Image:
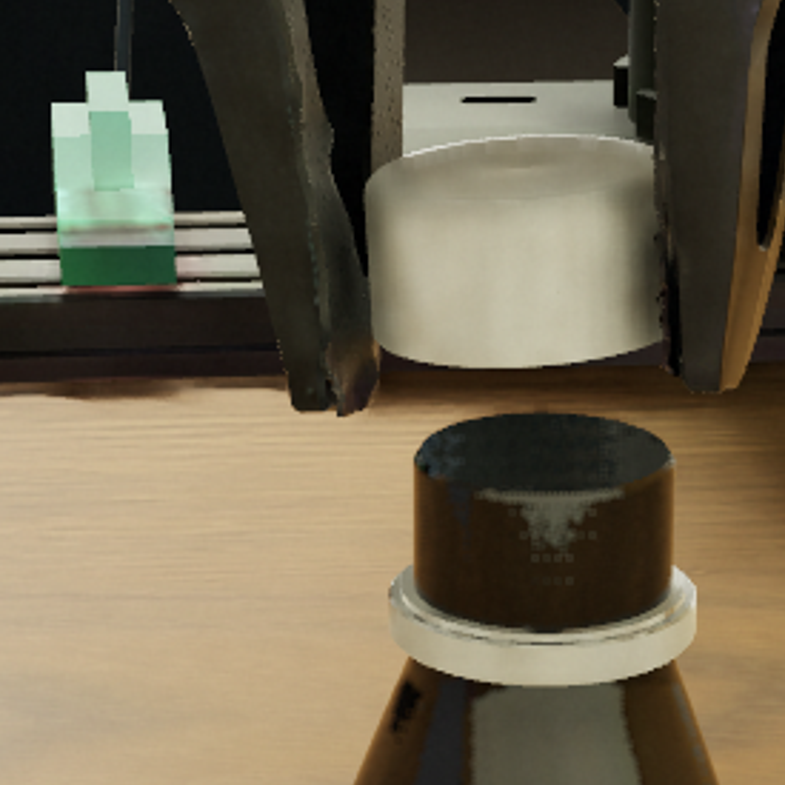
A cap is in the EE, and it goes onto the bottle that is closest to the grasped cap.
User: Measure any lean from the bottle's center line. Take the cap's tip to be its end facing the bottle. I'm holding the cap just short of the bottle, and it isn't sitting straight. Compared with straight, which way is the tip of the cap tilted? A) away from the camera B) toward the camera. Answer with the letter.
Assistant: B
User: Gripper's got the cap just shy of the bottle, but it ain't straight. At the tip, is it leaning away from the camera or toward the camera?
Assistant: Toward
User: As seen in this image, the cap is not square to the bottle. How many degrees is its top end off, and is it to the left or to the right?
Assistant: 4 degrees, to the left
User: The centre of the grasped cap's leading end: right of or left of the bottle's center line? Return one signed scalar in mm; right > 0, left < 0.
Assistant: -1.4
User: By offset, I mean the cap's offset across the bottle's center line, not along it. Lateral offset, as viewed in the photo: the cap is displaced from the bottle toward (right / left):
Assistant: Left
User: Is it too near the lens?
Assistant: No
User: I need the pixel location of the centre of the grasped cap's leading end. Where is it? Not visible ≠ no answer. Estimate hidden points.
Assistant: (531, 324)
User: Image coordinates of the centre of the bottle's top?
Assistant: (544, 450)
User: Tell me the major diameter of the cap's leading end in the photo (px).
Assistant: 317 px
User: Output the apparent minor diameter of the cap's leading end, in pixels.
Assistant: 82 px
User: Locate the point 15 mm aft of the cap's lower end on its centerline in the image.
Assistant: (520, 171)
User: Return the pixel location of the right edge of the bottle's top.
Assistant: (676, 452)
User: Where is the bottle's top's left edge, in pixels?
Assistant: (412, 449)
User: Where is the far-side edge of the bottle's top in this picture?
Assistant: (545, 410)
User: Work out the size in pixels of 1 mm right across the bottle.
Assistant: 10.4
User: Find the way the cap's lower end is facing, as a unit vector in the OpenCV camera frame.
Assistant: [0.05, 0.95, 0.31]
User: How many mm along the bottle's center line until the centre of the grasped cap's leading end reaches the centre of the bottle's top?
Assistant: 11.2 mm
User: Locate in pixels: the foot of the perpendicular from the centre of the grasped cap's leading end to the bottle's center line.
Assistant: (546, 338)
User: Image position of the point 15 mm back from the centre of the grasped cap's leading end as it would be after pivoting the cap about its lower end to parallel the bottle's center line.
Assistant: (533, 172)
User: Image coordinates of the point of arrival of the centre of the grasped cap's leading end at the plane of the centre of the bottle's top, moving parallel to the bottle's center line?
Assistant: (530, 435)
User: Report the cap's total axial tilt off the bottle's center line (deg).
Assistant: 5°
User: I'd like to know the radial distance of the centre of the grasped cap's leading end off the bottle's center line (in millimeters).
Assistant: 4.9 mm
